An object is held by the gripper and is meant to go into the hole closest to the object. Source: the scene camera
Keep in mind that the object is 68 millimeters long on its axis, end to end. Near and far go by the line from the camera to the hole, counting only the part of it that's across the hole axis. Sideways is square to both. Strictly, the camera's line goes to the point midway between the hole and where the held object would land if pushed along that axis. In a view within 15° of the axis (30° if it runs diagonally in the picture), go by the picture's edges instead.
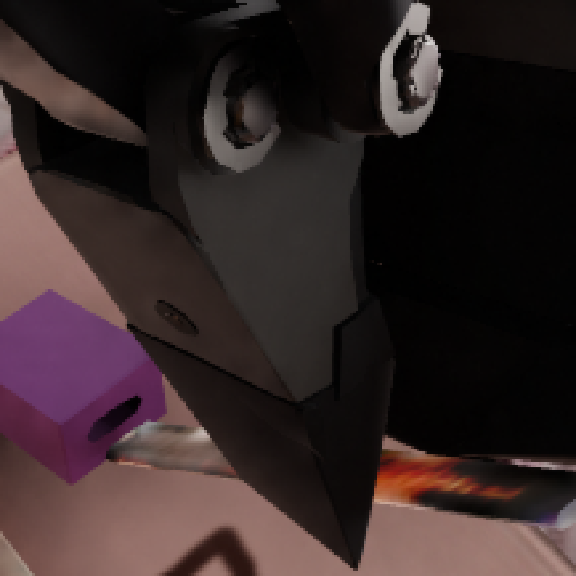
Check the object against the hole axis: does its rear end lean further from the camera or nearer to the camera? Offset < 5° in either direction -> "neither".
Nearer
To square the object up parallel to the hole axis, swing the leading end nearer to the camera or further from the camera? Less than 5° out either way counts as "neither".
Nearer
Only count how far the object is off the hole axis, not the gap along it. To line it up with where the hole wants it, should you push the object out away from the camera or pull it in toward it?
Pull in
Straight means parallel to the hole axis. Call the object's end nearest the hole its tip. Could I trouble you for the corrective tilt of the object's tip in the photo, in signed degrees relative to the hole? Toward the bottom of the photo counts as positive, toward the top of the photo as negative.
-14°
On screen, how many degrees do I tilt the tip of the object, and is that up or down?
14°, up
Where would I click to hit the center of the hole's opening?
[114, 418]
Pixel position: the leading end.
[128, 441]
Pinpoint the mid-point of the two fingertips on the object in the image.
[335, 492]
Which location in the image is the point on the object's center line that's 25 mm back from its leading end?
[260, 462]
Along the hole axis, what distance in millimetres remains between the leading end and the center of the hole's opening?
2.4 mm
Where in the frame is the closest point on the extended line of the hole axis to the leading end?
[126, 426]
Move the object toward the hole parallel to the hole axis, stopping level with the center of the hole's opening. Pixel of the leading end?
[116, 433]
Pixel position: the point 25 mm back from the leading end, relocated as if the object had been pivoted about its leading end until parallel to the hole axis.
[267, 533]
